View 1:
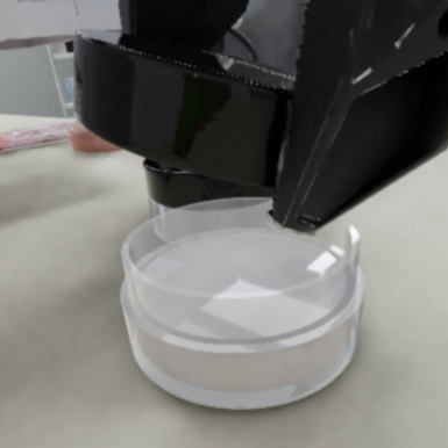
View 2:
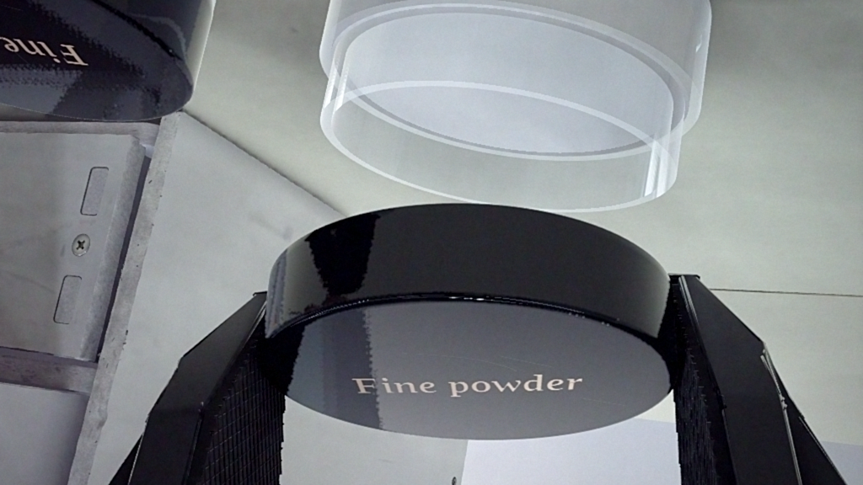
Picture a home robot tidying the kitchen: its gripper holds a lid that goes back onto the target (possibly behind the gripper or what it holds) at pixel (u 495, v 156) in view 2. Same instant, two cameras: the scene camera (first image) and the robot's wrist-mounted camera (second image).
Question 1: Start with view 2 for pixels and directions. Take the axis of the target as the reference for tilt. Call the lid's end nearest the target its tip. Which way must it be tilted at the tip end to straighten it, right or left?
right
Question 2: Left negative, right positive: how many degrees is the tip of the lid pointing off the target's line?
-7°
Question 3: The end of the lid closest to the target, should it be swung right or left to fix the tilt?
It should be swung right.
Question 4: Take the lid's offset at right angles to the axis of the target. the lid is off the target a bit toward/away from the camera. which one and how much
away, 1 mm
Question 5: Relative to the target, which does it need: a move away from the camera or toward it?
toward
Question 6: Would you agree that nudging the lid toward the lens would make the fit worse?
No
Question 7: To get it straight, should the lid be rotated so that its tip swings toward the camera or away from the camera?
Toward the camera
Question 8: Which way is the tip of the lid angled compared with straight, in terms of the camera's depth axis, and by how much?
Away from the camera, 14°
